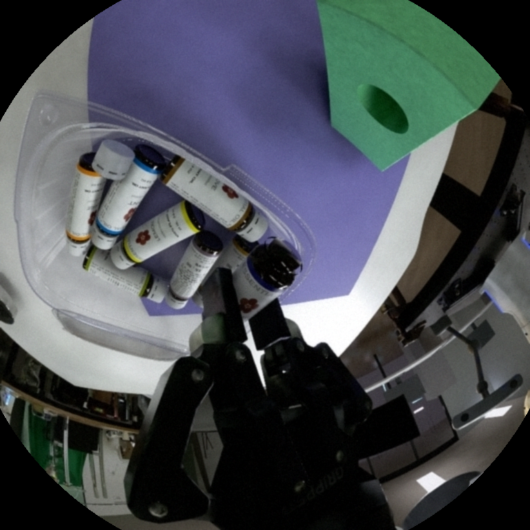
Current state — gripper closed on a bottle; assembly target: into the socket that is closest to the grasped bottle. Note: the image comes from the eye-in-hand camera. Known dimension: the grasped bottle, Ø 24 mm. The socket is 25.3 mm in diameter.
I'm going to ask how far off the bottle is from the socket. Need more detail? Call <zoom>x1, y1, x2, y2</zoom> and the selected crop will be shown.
<zoom>180, 0, 510, 330</zoom>
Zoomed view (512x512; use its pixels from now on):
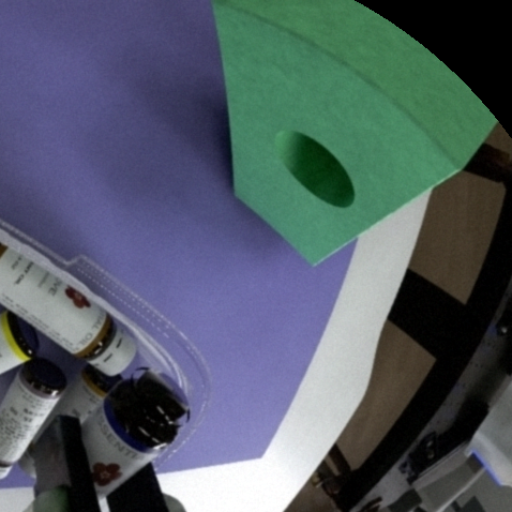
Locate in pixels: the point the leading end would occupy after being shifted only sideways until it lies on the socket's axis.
[127, 360]
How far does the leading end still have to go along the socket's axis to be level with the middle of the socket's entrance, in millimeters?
71.5 mm
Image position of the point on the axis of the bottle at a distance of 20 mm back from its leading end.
[126, 430]
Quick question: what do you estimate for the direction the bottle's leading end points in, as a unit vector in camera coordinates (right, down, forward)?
[0.57, -0.59, -0.57]
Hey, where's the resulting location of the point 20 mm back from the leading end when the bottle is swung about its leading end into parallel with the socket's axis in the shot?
[121, 435]
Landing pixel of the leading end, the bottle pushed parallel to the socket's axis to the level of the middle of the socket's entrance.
[346, 211]
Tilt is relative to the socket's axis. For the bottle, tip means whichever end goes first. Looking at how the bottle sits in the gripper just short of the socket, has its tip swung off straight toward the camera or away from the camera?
Its tip has swung 11° toward the camera.
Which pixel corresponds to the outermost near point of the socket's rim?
[328, 149]
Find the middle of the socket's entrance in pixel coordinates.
[313, 169]
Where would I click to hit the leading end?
[166, 390]
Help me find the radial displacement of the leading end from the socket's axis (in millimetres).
14.0
